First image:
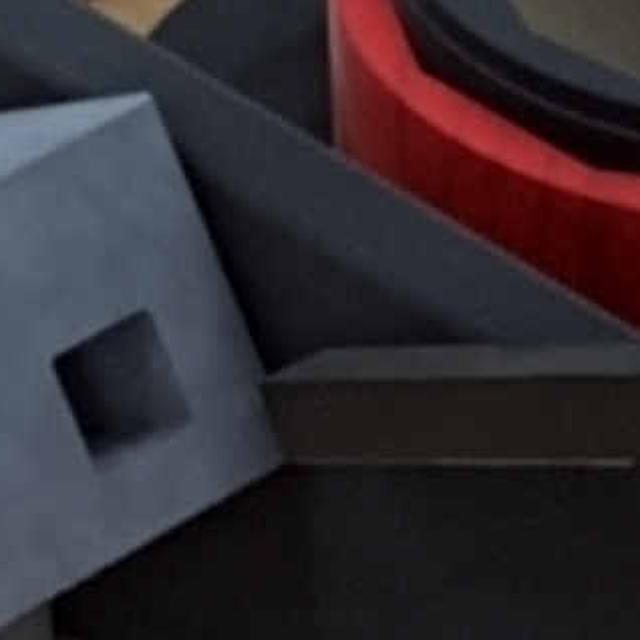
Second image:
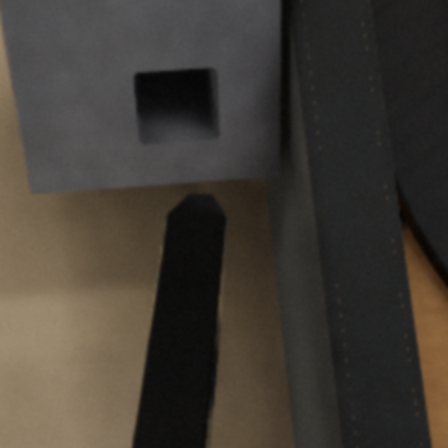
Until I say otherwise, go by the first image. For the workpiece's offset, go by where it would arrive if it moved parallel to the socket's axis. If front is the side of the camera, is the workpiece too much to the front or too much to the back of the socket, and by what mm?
Too much to the back, 2.0 mm.

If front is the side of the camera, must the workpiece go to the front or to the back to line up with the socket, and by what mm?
To the front, 2.0 mm.

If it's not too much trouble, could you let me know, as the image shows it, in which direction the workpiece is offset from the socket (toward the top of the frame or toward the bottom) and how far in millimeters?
Toward the bottom of the frame, 1.8 mm

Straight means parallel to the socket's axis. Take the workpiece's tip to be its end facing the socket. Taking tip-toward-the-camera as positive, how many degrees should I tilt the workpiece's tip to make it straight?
9 degrees

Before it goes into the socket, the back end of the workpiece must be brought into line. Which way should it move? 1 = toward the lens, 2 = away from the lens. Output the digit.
2
